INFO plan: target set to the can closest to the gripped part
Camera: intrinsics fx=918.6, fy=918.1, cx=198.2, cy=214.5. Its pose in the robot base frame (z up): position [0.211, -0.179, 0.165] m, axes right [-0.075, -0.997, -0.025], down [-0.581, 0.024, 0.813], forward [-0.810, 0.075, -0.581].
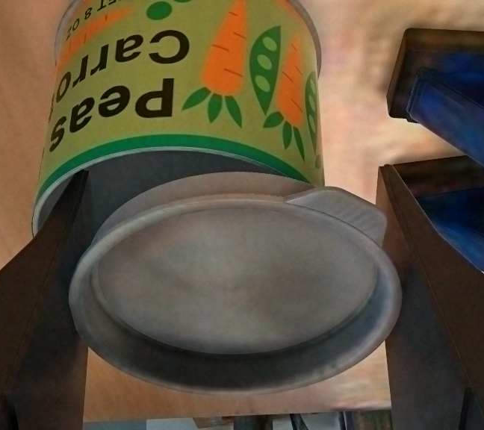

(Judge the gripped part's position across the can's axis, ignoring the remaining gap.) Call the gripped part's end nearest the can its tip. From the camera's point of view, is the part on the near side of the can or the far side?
The near side.

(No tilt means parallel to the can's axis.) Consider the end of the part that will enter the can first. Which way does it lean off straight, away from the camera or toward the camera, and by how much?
Away from the camera, 6°

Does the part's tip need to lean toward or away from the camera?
It needs to lean toward the camera.

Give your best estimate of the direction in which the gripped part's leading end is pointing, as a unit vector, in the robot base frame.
[-0.10, 0.02, -0.99]

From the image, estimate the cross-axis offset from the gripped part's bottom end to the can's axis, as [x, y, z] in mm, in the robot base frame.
[-4.4, 11.8, 0.0]

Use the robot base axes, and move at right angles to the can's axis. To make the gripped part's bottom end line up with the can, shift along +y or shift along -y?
+y

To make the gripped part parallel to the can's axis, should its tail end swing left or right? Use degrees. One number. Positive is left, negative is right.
+1

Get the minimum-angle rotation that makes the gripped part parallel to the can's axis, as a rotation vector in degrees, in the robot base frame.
[-1, -6, 0]
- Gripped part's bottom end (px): (233,272)
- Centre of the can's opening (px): (179,241)
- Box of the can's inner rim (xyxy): [39, 152, 321, 310]
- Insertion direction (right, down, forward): [0.02, -0.81, 0.58]
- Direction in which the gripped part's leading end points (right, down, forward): [0.01, -0.75, 0.66]
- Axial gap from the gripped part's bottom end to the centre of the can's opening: 11.0 mm
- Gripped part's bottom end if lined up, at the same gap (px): (177,284)
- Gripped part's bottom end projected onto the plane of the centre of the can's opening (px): (233,228)
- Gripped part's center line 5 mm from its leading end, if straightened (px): (233,293)
